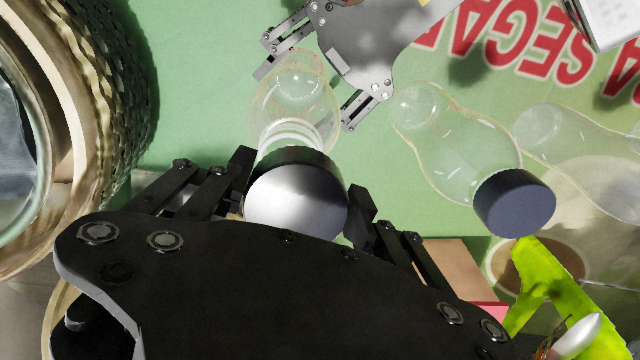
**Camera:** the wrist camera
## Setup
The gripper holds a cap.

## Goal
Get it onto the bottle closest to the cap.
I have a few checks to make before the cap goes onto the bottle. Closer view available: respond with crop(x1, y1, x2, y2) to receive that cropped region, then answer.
crop(220, 90, 390, 260)
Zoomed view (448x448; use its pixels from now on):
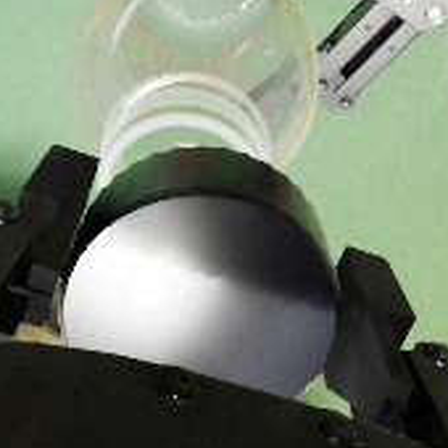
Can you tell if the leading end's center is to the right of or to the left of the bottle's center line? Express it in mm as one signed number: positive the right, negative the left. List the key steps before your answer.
Leading end at (202, 265), bottle at (182, 196)
Gap along the axis ≈ 31.5 mm
Pushed straight on, it lands at (206, 178)
Its miss has a component of 22.9 px to the right
Scale that way ≈ 5.18 px/mm
Offset = 22.9 / 5.18 = 4.4 mm
Answer: 4.4
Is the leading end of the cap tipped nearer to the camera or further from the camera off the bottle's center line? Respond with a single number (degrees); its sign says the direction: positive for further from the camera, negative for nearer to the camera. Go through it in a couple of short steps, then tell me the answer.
If it were straight, the cap would be seen about 32° from end-on
It's seen about 27° from end-on
Its tail end leans 32 - 27 = 5° nearer to the camera, so its leading end points further from the camera
Answer: 5
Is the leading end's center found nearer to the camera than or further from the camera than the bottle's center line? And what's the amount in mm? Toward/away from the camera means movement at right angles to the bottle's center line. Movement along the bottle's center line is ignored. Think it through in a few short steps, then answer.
Leading end at (202, 265), bottle at (182, 196)
Gap along the axis ≈ 31.5 mm
Pushed straight on, it lands at (206, 178)
Its miss has a component of 19.0 px nearer to the camera
Scale that way ≈ 4.61 px/mm
Offset = 19.0 / 4.61 = 4.1 mm
Answer: Nearer, 4.1 mm
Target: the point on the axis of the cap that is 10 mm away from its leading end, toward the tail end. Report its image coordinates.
(201, 295)
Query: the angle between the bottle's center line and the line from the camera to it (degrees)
27°
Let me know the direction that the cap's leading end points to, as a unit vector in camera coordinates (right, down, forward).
[-0.06, -0.42, 0.91]
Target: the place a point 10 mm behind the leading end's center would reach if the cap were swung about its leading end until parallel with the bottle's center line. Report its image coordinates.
(200, 301)
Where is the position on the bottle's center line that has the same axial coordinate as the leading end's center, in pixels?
(173, 285)
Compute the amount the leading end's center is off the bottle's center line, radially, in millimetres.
6.0 mm
